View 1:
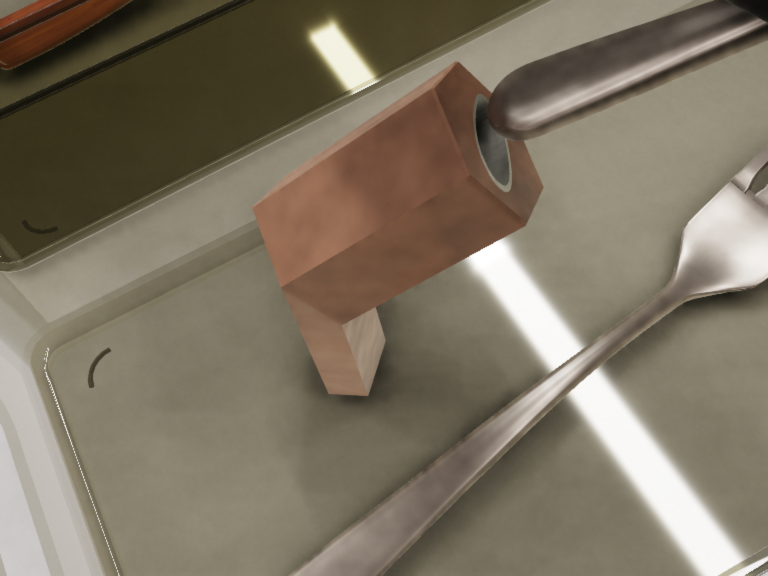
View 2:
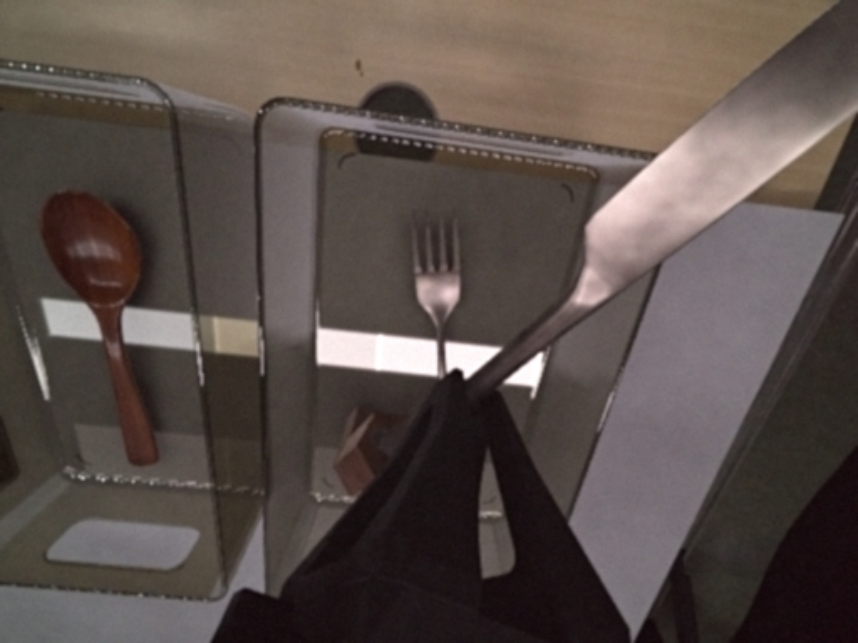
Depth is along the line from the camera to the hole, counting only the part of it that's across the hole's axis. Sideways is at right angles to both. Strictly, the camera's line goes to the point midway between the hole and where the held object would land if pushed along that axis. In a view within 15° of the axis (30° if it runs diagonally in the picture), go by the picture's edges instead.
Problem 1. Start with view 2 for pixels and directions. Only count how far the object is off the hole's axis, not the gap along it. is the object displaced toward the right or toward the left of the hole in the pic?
toward the left
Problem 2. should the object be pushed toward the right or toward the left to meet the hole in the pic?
toward the right
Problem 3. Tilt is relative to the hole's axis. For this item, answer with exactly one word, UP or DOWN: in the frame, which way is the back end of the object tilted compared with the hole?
UP
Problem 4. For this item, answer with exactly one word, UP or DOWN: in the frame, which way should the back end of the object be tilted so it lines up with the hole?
DOWN
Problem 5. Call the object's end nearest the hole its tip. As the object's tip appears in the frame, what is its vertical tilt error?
Tip tilted down
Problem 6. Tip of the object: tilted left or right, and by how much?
Left by 7°
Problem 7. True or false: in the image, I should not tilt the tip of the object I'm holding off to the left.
True
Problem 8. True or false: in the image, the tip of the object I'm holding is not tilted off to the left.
False
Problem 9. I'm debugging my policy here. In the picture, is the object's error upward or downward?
Downward
